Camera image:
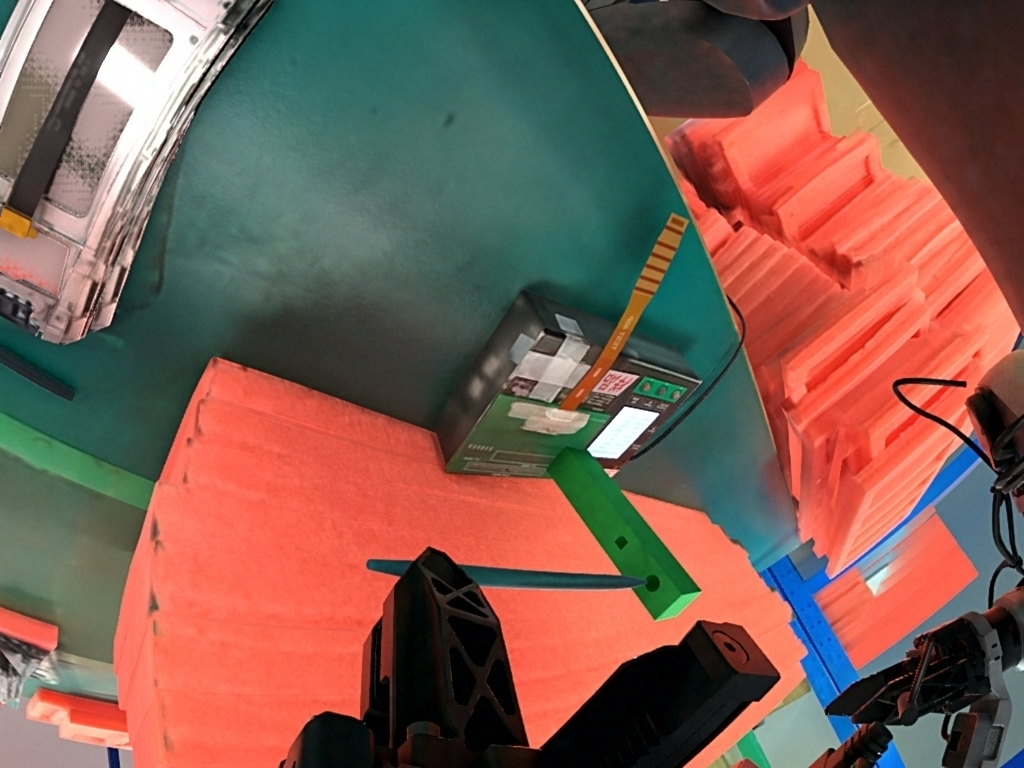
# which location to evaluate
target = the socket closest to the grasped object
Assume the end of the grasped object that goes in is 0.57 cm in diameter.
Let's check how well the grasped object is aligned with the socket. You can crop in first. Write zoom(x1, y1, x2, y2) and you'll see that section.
zoom(580, 530, 680, 630)
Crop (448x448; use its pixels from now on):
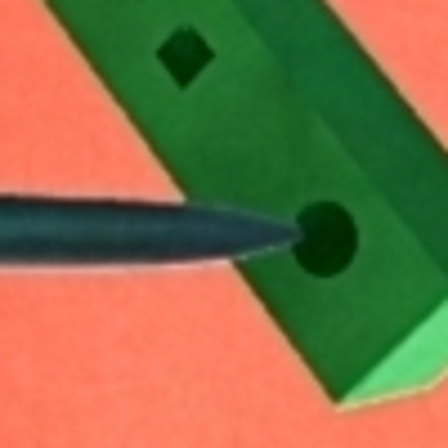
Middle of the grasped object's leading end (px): (296, 234)
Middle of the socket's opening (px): (323, 238)
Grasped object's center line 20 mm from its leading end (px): (182, 234)
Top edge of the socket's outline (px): (320, 199)
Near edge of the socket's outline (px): (357, 234)
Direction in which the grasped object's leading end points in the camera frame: [0.74, 0.30, 0.61]
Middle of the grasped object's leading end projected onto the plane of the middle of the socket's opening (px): (321, 231)
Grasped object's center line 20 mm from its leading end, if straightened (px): (184, 245)
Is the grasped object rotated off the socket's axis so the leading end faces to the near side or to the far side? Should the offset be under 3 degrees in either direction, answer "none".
none
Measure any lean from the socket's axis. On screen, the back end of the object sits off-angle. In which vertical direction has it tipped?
Up
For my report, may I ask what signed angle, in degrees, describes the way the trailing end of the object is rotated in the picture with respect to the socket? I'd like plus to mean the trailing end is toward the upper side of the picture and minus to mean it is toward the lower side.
+3°
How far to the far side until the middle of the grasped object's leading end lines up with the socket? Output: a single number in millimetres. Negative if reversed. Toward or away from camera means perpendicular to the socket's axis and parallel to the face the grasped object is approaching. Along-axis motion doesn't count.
0
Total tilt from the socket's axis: 3 degrees
